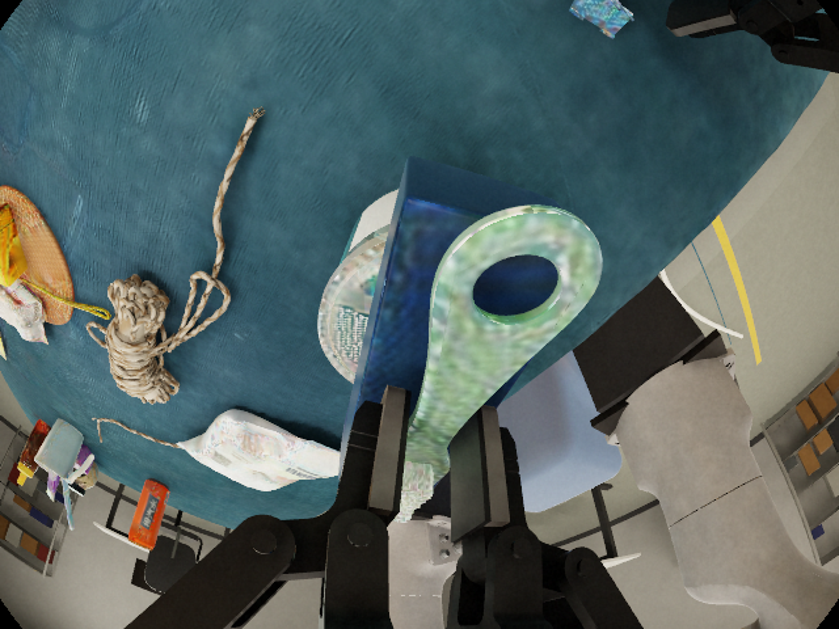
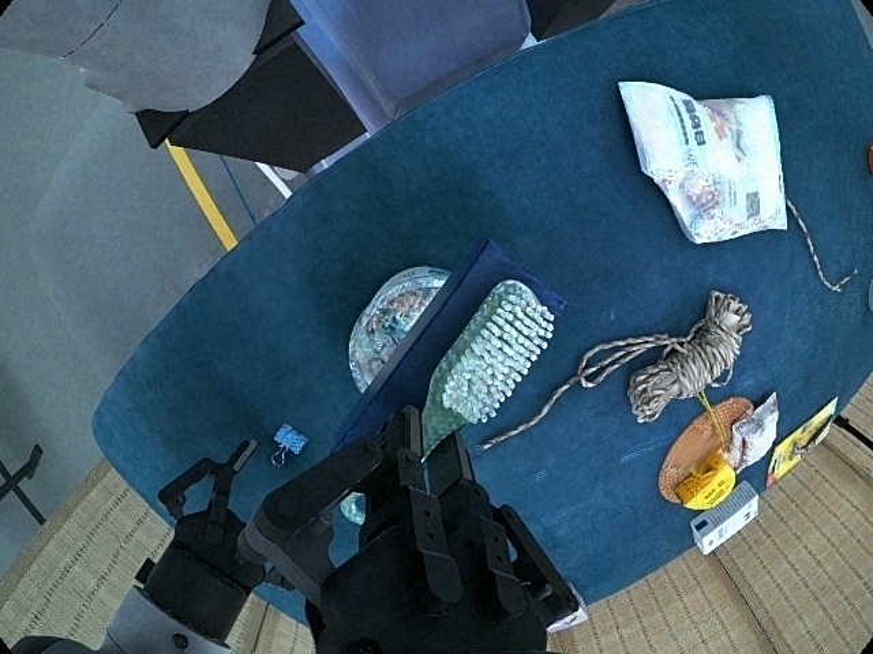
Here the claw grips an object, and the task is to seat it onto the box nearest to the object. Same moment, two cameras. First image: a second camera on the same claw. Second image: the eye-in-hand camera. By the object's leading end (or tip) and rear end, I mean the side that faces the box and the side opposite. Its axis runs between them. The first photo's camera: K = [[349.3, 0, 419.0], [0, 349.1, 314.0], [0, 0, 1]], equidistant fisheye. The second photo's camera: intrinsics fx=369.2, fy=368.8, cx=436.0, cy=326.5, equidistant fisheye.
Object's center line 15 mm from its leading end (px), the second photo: (436, 438)
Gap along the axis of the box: 13.5 mm
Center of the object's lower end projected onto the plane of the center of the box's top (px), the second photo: (433, 408)
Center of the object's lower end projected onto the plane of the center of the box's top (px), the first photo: (422, 396)
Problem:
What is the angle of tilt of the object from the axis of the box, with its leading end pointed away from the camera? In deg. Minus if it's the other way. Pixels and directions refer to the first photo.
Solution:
-5
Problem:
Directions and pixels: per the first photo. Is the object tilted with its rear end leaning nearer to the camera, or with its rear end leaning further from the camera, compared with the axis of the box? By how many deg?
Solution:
Further, 5 deg
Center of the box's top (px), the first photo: (426, 413)
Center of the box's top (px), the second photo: (438, 391)
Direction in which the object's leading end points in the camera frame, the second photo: [-0.10, -0.25, 0.96]
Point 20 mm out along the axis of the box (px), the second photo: (439, 411)
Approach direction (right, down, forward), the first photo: [-0.02, -0.65, 0.76]
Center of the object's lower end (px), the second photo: (433, 422)
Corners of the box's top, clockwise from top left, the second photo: (489, 239), (570, 304), (399, 498), (326, 459)
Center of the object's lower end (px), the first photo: (423, 430)
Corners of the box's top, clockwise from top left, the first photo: (404, 192), (604, 251), (434, 491), (338, 481)
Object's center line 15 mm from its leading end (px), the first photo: (422, 474)
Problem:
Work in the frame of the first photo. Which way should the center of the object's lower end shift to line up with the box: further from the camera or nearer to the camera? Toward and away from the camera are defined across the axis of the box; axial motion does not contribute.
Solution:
Further
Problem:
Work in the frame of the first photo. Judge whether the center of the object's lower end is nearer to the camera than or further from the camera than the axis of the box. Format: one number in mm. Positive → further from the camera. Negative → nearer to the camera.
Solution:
-10.8
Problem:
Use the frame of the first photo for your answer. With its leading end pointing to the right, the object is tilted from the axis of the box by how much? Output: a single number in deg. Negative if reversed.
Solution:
3
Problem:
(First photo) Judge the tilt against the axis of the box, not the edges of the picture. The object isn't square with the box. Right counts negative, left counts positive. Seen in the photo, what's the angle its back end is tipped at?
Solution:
3°
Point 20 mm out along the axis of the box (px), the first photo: (428, 462)
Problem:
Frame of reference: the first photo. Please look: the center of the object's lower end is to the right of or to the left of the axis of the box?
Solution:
Left
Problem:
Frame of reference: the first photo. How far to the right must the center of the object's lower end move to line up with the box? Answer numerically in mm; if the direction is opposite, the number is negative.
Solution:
1.1
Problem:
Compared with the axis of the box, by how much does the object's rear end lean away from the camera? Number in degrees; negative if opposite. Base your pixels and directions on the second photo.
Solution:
-4
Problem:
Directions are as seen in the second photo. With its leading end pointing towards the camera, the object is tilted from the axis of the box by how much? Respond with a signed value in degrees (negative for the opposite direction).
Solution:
-4
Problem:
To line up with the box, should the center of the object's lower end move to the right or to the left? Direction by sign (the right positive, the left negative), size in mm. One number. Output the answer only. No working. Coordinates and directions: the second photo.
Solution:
2.9
